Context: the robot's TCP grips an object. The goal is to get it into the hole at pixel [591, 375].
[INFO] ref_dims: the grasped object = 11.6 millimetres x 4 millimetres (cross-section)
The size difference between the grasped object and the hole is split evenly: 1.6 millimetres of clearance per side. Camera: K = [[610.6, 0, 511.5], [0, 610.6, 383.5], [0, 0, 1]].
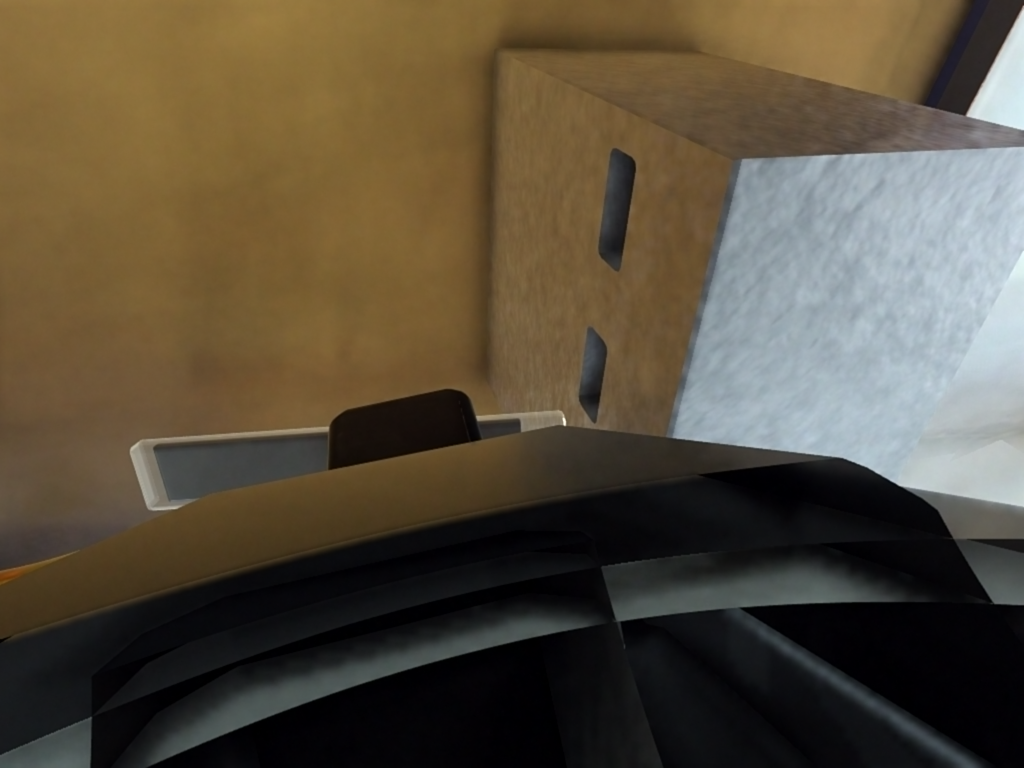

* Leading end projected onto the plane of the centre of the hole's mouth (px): (588, 442)
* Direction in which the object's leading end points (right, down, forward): [1.00, -0.07, -0.01]
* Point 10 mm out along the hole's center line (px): (531, 384)
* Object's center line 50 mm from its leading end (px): (259, 467)
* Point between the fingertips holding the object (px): (413, 454)
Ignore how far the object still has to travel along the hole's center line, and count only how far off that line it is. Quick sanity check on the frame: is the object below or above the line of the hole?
Below
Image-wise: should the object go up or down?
Up
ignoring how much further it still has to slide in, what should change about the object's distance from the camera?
make it closer
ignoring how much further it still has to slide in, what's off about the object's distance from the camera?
it's too far
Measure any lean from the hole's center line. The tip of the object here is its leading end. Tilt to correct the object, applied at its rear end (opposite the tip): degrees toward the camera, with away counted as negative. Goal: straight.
16°
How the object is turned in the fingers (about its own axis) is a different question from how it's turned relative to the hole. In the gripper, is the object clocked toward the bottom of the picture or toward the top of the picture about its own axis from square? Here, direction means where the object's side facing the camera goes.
Up
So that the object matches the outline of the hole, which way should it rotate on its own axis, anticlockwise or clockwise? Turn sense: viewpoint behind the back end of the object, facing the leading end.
Clockwise
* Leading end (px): (565, 446)
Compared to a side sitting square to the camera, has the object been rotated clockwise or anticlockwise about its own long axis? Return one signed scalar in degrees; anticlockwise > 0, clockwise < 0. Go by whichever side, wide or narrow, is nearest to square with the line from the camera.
-26
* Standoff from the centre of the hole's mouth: 4.0 mm
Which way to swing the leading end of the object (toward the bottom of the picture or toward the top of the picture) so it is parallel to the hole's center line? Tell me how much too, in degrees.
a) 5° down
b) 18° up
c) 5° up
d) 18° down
c
